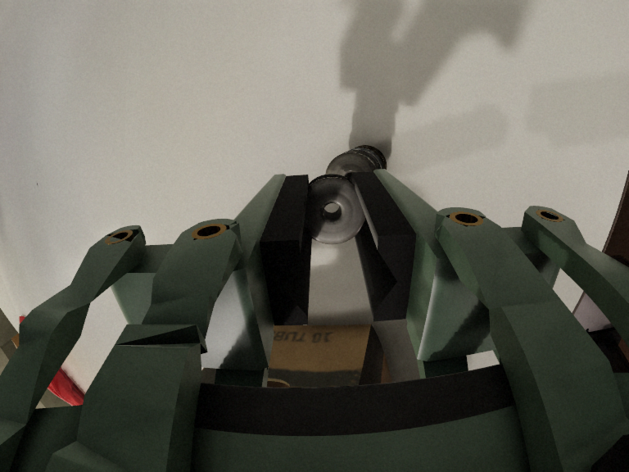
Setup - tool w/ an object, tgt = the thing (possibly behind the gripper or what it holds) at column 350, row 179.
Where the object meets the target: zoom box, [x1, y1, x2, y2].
[250, 160, 380, 290]
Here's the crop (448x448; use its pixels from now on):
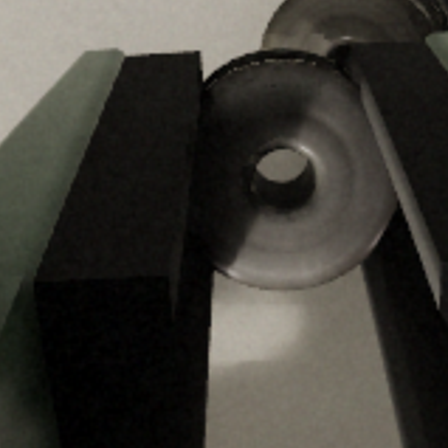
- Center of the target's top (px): (348, 68)
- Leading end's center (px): (280, 154)
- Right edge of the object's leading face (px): (387, 157)
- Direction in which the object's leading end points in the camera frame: [0.03, -0.31, 0.95]
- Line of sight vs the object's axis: 12 degrees
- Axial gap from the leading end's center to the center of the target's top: 18 mm
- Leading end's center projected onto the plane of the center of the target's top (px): (318, 112)
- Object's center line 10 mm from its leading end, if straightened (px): (254, 182)

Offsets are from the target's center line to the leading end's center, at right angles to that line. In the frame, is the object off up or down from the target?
down

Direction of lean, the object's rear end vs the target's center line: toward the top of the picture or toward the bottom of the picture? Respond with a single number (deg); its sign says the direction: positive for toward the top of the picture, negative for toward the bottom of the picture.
5
